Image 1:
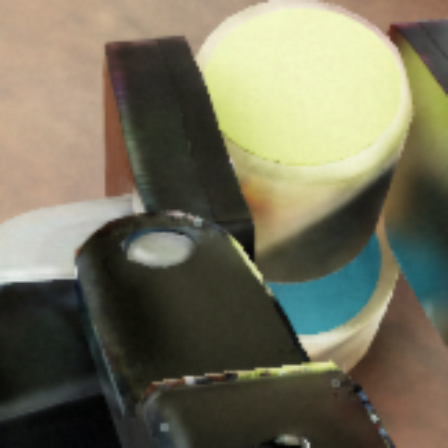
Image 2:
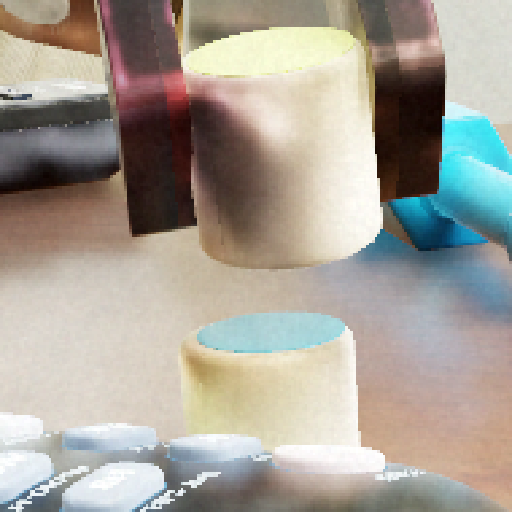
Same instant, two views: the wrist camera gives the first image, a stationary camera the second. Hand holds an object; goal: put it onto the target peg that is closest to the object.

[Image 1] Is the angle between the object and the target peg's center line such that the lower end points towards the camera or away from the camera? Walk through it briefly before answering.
Lower end at (276, 198)
10 mm back along its center line: (289, 141)
If it were straight, that would be at (285, 156)
The difference has a component of 16.5 px away from the camera
At about 10.53 px/mm, that's 16.5 / 10.53 = 1.6 mm
Its tail end leans asin(1.6 / 10) = 9° that way, so its lower end points towards the camera
Answer: towards
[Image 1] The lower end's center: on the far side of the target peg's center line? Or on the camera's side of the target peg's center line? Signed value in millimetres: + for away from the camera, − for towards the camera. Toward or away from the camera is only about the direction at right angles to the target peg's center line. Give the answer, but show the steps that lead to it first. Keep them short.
Image 1: lower end at (276, 198), target peg at (305, 245)
Image 2: lower end at (291, 239), target peg at (264, 332)
Let g be the gap along the axis, d the offset away from image 1's camera, and s the offset to the right in image 1
s ≈ -3.6 mm
In image 1 it looks 3.5 mm out along the axis: 0.35 g + 0.94 d + 0.02 s = 3.5
In image 2 it looks 9.2 mm out along the axis: 0.97 g - 0.24 d + 0.07 s = 9.2
Solving: g = 9.8 mm, d = 0.2 mm
Answer: +0.2
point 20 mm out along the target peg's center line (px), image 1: (326, 167)
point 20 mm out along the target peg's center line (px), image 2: (250, 139)
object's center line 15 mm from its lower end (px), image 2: (274, 95)
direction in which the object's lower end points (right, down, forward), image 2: [0.11, 0.88, 0.46]
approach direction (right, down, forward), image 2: [0.07, 0.95, 0.32]
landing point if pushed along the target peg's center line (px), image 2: (297, 333)
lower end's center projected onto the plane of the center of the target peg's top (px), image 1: (268, 234)
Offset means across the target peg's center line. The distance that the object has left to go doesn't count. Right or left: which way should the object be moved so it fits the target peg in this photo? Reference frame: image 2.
left
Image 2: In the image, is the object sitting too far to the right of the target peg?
Yes
